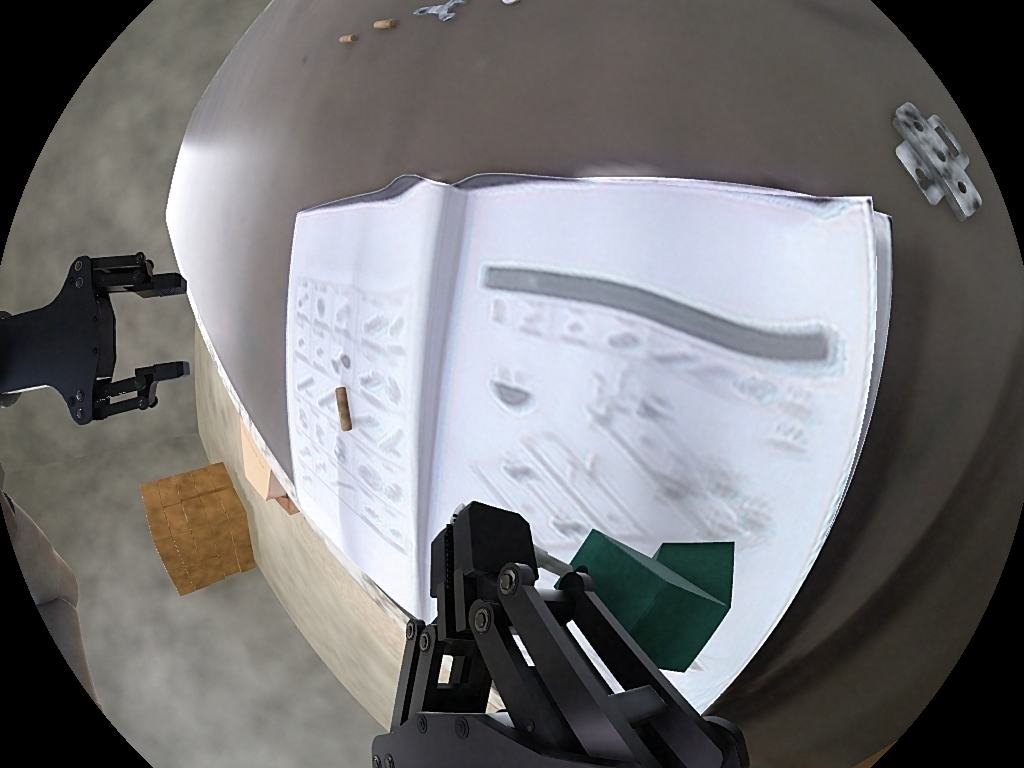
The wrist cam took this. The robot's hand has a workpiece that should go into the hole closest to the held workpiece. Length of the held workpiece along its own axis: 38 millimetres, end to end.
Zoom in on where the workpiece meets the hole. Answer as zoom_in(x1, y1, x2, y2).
zoom_in(520, 520, 630, 630)
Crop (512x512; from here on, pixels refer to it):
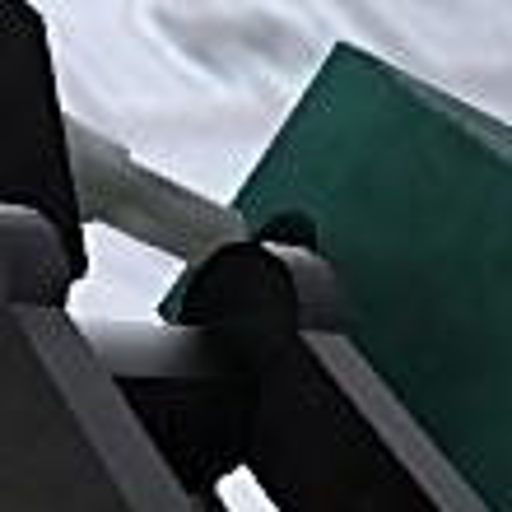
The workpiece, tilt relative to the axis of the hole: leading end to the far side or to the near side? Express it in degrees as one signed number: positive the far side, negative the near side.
-1
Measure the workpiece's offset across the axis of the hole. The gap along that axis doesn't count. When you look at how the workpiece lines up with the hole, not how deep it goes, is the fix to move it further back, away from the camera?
Yes
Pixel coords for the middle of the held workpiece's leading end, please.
x=222, y=241
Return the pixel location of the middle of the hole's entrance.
x=276, y=261
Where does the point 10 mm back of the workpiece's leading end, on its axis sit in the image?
x=98, y=182
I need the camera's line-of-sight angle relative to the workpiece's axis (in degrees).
57 degrees
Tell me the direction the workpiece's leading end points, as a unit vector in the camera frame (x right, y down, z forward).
[0.81, 0.57, 0.18]
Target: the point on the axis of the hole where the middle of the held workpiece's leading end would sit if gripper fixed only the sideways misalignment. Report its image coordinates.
x=204, y=229
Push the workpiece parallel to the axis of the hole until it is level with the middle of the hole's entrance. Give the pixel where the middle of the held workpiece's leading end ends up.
x=295, y=273
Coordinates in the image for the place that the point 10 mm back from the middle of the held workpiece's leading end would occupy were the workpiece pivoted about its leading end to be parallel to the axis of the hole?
x=98, y=185
